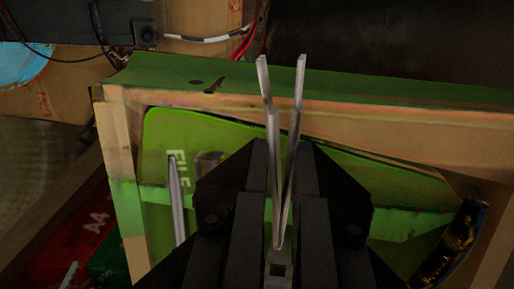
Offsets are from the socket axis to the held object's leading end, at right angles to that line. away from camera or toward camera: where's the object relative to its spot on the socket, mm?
toward camera, 2 mm
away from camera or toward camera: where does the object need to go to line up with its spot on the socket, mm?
away from camera, 2 mm
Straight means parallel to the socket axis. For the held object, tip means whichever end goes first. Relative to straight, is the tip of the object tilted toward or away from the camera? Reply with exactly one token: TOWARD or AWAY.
AWAY
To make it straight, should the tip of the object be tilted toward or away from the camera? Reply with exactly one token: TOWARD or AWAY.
TOWARD
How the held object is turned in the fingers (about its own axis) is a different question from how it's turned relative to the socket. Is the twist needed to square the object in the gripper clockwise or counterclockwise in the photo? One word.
counterclockwise
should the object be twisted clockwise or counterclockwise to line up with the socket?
counterclockwise
